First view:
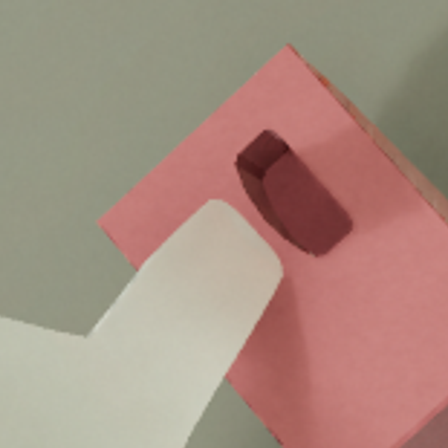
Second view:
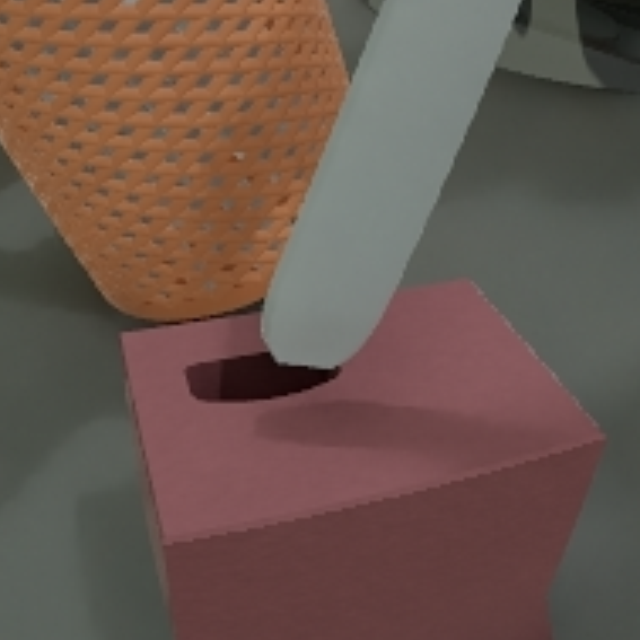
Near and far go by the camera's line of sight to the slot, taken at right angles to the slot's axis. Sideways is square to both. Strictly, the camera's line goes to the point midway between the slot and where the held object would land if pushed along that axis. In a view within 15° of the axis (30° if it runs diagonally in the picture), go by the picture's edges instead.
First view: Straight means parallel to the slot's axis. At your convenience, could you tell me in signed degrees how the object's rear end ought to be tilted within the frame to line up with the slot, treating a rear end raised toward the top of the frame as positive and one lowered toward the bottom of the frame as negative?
+7°
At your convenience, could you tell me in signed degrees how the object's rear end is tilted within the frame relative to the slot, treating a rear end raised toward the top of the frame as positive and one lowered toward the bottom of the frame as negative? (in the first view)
-7°
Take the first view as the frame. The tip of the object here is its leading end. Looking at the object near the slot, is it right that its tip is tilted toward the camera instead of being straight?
No
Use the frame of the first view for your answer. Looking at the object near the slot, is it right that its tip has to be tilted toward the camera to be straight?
Yes
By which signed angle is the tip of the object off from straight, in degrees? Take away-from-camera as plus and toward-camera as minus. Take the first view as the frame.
+19°
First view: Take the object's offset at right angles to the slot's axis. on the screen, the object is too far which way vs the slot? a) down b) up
a
